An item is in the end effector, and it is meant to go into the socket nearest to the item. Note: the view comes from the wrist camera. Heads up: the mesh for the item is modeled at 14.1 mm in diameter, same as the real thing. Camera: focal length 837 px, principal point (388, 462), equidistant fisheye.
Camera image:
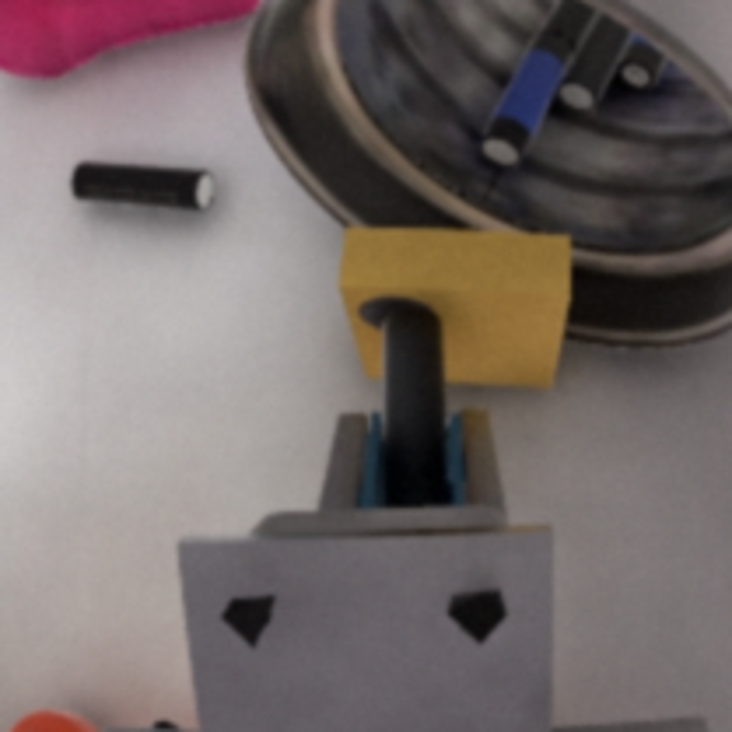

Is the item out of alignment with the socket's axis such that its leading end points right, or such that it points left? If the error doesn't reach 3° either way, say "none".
Left

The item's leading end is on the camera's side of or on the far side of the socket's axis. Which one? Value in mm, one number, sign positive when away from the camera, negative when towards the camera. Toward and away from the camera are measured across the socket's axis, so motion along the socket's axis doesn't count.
0.0

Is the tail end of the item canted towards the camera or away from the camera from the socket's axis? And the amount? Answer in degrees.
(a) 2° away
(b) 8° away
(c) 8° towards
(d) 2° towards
c

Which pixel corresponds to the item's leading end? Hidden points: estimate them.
(412, 318)

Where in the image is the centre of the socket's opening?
(398, 315)

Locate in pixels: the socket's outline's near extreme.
(399, 299)

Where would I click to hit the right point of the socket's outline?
(431, 318)

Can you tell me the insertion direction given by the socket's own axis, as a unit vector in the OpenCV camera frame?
[0.09, -0.95, 0.30]

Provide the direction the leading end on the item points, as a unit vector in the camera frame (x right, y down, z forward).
[-0.01, -0.91, 0.42]

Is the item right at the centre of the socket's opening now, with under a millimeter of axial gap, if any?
Yes

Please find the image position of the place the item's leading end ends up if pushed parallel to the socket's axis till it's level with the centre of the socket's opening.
(412, 316)
